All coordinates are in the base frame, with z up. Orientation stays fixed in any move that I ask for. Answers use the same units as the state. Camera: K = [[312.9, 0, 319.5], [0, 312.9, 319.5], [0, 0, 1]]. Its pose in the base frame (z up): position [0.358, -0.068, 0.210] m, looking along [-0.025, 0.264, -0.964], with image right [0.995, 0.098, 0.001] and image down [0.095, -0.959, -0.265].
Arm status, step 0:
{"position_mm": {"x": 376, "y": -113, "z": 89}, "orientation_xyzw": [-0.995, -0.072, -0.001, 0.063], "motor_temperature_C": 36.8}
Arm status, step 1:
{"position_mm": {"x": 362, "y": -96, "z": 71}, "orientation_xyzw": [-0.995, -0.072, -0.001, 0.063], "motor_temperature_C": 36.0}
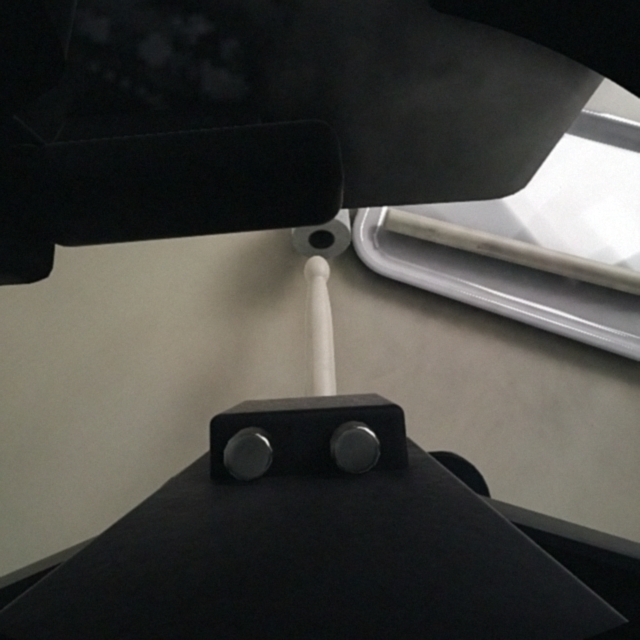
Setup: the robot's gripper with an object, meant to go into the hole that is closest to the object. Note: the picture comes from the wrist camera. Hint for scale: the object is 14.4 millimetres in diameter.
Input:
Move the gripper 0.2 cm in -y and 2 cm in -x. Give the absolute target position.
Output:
{"x": 342, "y": -98, "z": 71}
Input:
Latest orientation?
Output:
[-0.995, -0.072, -0.001, 0.063]
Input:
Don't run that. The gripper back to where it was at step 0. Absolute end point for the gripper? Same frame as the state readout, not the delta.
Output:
{"x": 376, "y": -113, "z": 89}
